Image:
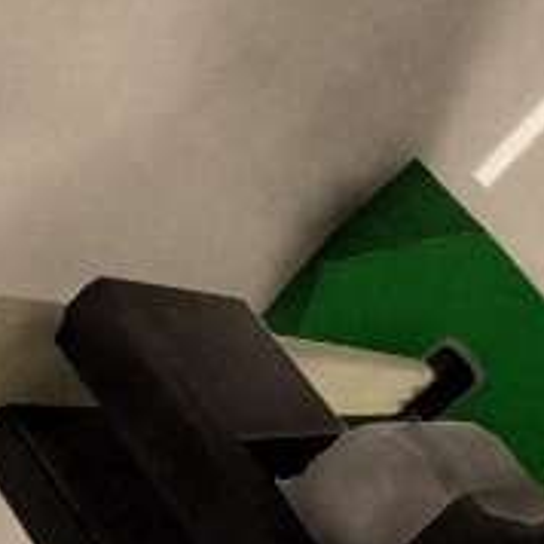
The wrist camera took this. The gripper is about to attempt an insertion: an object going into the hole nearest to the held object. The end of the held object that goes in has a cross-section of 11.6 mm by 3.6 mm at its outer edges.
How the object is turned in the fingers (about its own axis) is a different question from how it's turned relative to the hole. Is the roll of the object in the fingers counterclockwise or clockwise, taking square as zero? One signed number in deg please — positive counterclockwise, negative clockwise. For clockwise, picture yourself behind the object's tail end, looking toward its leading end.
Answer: -3
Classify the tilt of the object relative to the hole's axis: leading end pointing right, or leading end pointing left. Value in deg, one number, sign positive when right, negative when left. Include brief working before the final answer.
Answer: Leading end at [413, 387]
50 mm back along its center line: [198, 372]
If it were straight, that would be at [300, 383]
The difference has a component of 108.0 px left
At about 8.54 px/mm, that's 108.0 / 8.54 = 12.6 mm
Its tail end leans asin(12.6 / 50) = 15° that way, so its leading end points right
So: 15
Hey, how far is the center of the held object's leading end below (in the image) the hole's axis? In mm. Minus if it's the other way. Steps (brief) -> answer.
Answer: Leading end at [413, 387], hole at [427, 391]
Gap along the axis ≈ 4.1 mm
Pushed straight in, it lands at [419, 388]
Its miss has a component of 3.4 px toward the top of the picture
Scale that way ≈ 6.05 px/mm
Offset = 3.4 / 6.05 = 0.6 mm
So: -0.6
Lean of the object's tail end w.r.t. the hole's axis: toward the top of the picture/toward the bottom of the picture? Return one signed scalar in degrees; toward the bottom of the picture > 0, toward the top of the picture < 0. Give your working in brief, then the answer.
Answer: Leading end at [413, 387]
50 mm back along its center line: [198, 372]
If it were straight, that would be at [300, 383]
The difference has a component of 11.6 px toward the top of the picture
At about 9.1 px/mm, that's 11.6 / 9.1 = 1.3 mm
Its tail end leans asin(1.3 / 50) = 1° that way, so its leading end points toward the bottom of the picture
So: -1
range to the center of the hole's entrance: 15.3 cm
